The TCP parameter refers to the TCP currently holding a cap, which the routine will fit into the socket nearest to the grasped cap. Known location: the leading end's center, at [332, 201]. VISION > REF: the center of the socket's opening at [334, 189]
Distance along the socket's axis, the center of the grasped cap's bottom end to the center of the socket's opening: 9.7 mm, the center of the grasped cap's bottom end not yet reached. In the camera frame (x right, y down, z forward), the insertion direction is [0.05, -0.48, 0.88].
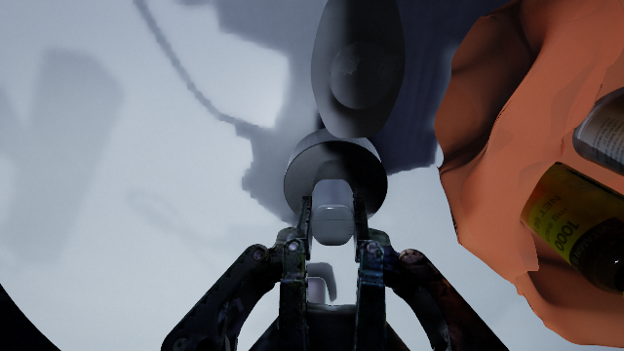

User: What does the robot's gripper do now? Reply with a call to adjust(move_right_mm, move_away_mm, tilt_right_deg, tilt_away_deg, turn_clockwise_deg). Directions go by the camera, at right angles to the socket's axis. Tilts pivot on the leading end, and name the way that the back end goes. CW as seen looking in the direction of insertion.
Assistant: adjust(2.3, -3.7, 2, -17, 0)
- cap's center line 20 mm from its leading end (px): [332, 225]
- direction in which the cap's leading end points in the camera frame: [0.05, -0.71, 0.70]
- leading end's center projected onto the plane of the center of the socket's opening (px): [332, 194]
